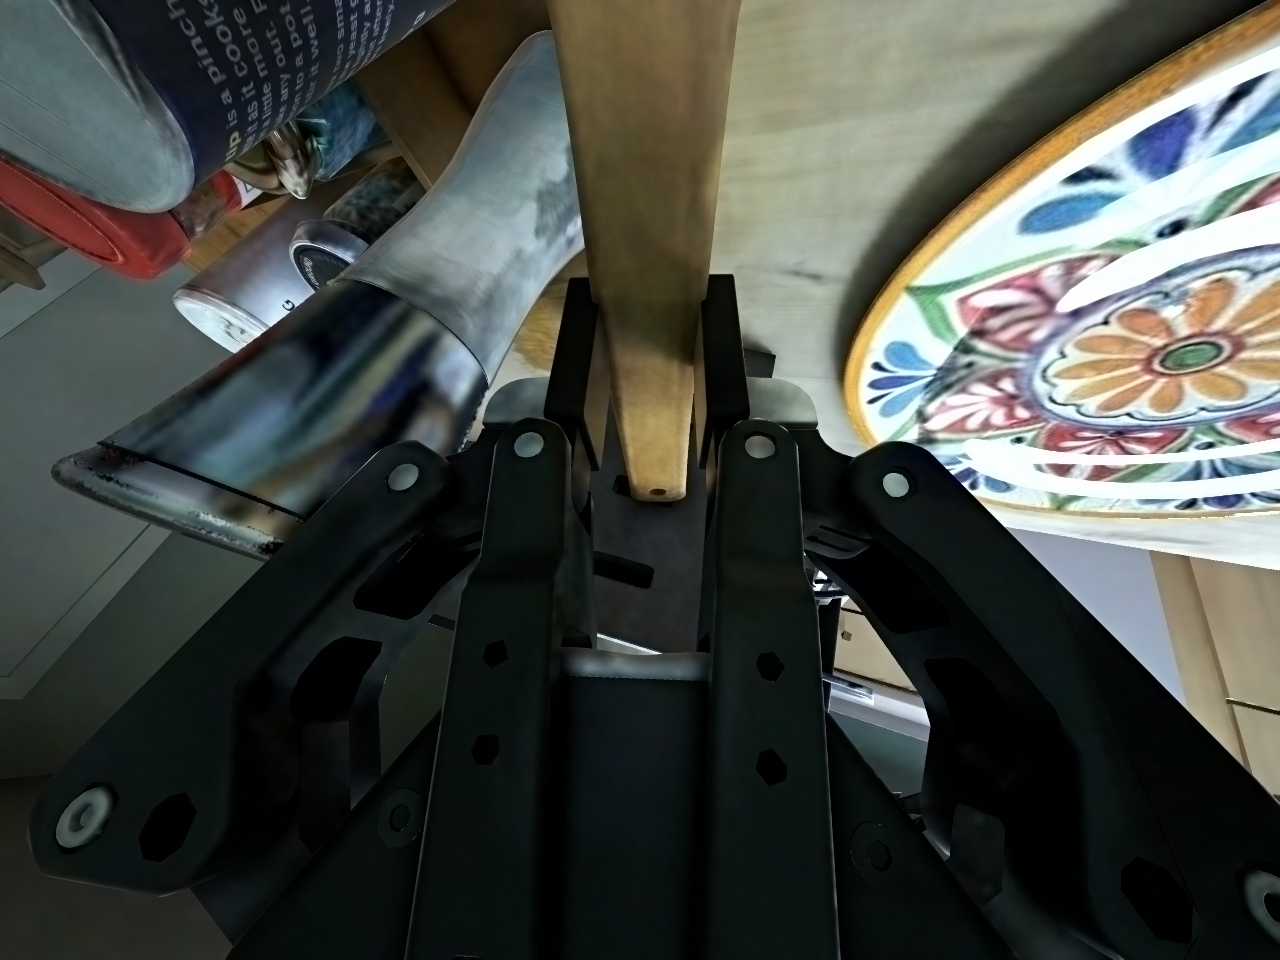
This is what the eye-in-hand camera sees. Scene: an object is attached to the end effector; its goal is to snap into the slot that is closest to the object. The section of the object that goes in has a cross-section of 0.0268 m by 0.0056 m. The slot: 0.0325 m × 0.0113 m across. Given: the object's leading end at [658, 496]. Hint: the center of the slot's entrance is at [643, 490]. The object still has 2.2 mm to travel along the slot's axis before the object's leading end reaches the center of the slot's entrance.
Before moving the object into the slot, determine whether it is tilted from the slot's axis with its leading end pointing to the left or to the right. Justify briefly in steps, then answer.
Leading end at [658, 496]
50 mm back along its center line: [657, 455]
If it were straight, that would be at [665, 448]
The difference has a component of 8.0 px to the left
At about 2.52 px/mm, that's 8.0 / 2.52 = 3.2 mm
Its tail end leans asin(3.2 / 50) = 4° that way, so its leading end points to the right
Answer: right

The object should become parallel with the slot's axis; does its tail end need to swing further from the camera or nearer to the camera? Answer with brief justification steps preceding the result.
If it were straight, the object would be seen about 23° from end-on
It's seen about 19° from end-on
Its tail end leans 23 - 19 = 4° nearer to the camera, so its leading end points further from the camera
Answer: further

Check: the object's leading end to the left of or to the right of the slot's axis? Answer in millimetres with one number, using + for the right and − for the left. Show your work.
Leading end at [658, 496], slot at [643, 490]
Gap along the axis ≈ 2.2 mm
Pushed straight in, it lands at [658, 498]
Its miss has a component of 15.3 px to the right
Scale that way ≈ 1.92 px/mm
Offset = 15.3 / 1.92 = 8.0 mm
Answer: 8.0

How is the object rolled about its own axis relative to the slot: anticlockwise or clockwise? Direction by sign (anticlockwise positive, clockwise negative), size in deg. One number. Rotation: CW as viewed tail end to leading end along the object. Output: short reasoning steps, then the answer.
Across its leading end, its midline runs from [639, 496] to [677, 496]
Matched to the slot, that would run from [639, 492] to [677, 501]
So it's rolled about 15° anticlockwise
Answer: 15

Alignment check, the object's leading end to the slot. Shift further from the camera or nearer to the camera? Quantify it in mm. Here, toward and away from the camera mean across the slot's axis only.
further, 3.5 mm
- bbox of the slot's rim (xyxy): [610, 473, 676, 508]
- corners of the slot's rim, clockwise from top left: [617, 473], [676, 489], [671, 508], [610, 492]
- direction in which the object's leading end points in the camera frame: [0.05, 0.37, 0.93]
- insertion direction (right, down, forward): [-0.02, 0.43, 0.90]
